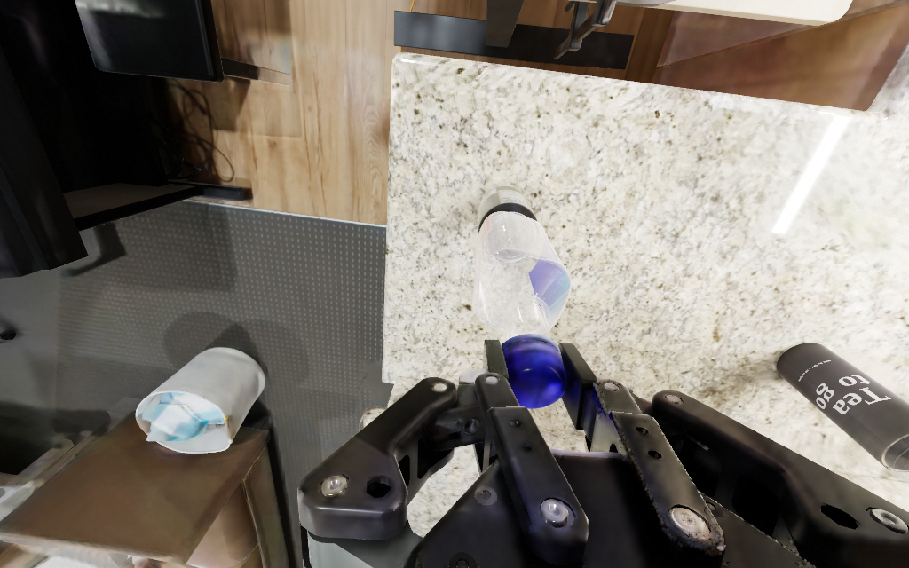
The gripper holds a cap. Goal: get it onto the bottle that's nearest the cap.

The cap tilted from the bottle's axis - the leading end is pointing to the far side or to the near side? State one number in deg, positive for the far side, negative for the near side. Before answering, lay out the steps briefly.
If it were straight, the cap would be seen about 38° from end-on
It's seen about 47° from end-on
Its rear end leans 47 - 38 = 9° to the far side, so its leading end points to the near side
So: -9
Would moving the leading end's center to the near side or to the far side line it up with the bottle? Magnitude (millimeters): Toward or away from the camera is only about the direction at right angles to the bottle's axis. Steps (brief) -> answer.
Leading end at (527, 356), bottle at (528, 336)
Gap along the axis ≈ 34.1 mm
Pushed straight on, it lands at (520, 319)
Its miss has a component of 18.3 px to the near side
Scale that way ≈ 1.47 px/mm
Offset = 18.3 / 1.47 = 12.4 mm
So: far side, 12.4 mm
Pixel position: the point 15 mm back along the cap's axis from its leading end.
(532, 382)
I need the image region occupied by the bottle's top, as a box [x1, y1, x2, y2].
[506, 317, 551, 354]
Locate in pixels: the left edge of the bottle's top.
(506, 340)
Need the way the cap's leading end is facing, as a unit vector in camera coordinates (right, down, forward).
[0.04, -0.57, 0.82]
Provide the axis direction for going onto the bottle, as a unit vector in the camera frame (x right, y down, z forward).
[0.07, -0.44, 0.90]
